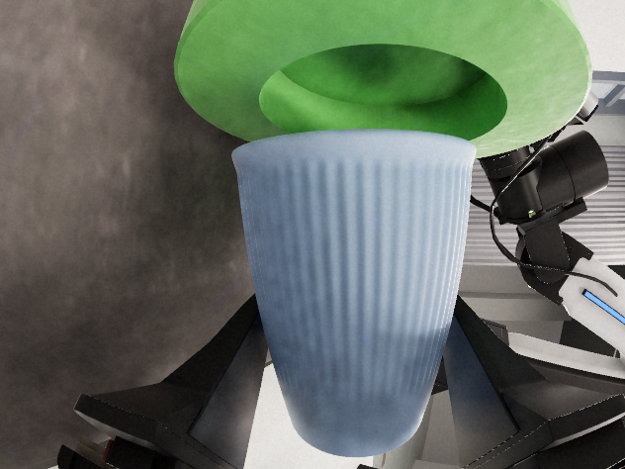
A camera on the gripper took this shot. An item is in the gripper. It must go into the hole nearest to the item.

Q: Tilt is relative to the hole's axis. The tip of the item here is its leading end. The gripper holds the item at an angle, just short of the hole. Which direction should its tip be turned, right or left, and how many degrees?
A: Right, 4 degrees
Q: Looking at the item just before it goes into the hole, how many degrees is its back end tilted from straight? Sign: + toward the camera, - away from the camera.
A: -9°
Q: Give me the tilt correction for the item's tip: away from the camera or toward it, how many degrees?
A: Away from the camera, 9°
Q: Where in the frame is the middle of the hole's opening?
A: (383, 116)
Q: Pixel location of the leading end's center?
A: (354, 152)
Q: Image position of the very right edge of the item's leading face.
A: (469, 151)
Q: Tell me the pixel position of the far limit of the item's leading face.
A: (356, 163)
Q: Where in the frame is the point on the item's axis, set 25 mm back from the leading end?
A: (355, 224)
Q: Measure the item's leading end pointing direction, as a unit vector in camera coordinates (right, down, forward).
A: [-0.02, -1.00, -0.03]
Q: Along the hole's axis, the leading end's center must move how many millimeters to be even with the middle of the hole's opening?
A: 14.2 mm
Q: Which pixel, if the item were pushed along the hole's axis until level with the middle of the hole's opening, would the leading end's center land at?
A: (355, 114)
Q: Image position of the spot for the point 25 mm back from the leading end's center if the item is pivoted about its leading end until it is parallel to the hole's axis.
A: (350, 224)
